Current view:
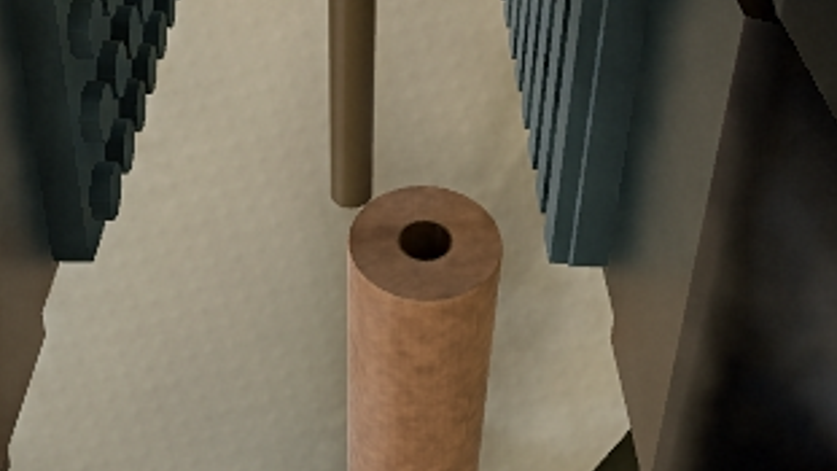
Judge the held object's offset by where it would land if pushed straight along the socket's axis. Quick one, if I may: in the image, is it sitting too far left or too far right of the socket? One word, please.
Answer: left
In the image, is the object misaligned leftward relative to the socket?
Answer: Yes
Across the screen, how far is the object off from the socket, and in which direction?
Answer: 8.5 mm to the left
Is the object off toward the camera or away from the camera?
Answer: away from the camera
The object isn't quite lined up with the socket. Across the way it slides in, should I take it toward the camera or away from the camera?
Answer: toward
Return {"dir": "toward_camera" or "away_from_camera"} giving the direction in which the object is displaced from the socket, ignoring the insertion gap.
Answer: {"dir": "away_from_camera"}
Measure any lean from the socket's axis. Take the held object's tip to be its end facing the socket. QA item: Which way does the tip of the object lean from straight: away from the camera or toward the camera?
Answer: The tip leans 2° toward the camera.
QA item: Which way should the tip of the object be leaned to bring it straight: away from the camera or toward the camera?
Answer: The tip should be leaned 2° away from the camera.
